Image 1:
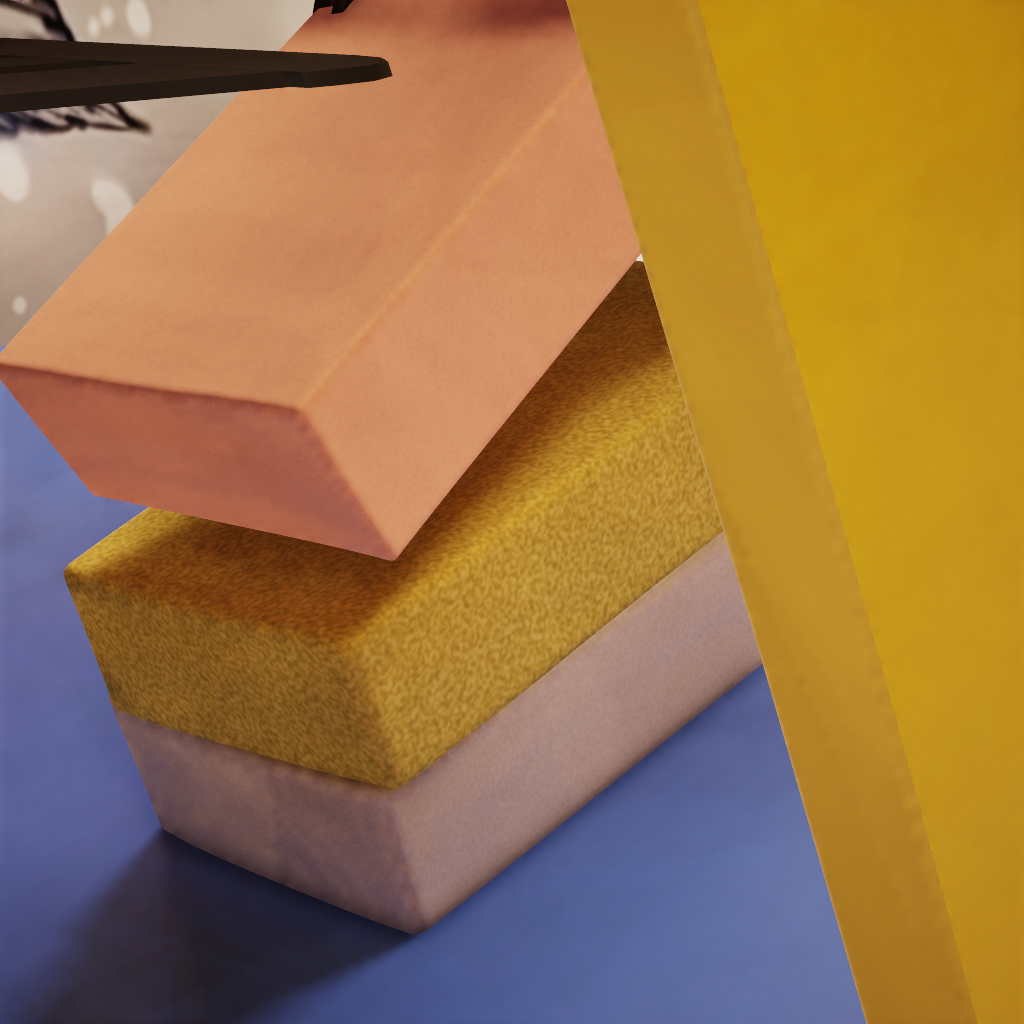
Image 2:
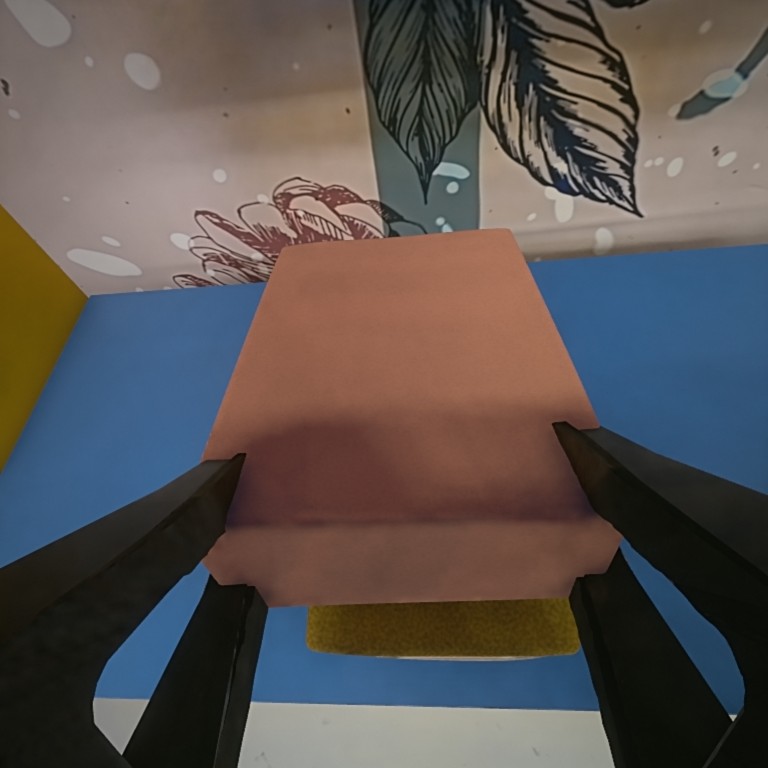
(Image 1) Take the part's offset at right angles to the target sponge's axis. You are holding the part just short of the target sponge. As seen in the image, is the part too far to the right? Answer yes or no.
Yes
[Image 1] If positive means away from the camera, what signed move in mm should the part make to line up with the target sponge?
+5 mm
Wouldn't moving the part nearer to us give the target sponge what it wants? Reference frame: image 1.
No
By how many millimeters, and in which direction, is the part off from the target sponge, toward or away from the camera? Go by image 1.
5 mm toward the camera
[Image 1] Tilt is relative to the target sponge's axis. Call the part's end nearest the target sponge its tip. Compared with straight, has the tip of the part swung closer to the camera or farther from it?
farther
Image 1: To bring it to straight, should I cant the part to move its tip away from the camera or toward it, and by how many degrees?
Tip toward the camera, 9°
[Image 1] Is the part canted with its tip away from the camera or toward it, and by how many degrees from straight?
Tip away from the camera, 9°
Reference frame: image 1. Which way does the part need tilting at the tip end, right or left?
Left
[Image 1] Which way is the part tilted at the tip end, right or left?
Right
